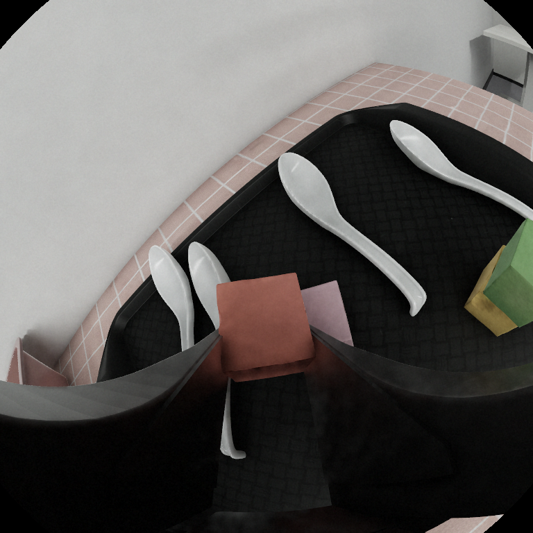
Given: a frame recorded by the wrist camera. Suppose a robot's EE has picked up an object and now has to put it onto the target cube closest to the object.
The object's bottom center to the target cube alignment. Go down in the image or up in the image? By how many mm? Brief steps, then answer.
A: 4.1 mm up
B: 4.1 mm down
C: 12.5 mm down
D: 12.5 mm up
Bottom at (265, 341), target cube at (311, 317)
Gap along the axis ≈ 8.8 mm
Pushed straight on, it lands at (271, 344)
Its miss has a component of 23.2 px down in the image
Scale that way ≈ 1.86 px/mm
Offset = 23.2 / 1.86 = 12.5 mm
So: D
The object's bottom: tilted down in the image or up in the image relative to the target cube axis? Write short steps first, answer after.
Bottom at (265, 341)
30 mm back along its center line: (262, 319)
If it were straight, that would be at (235, 328)
The difference has a component of 7.2 px up in the image
At about 2.53 px/mm, that's 7.2 / 2.53 = 2.8 mm
Its tail end leans asin(2.8 / 30) = 5° that way, so its bottom points down in the image
So: Down
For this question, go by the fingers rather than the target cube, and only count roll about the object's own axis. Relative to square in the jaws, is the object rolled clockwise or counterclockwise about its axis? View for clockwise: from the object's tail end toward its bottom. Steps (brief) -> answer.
Across its bottom, its midline runs from (231, 346) to (298, 336)
Square in the fingers, that would run from (231, 342) to (299, 340)
So it's rolled about 7° counterclockwise
So: Counterclockwise
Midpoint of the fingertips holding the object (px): (264, 330)
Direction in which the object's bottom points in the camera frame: [0.03, 0.56, 0.83]
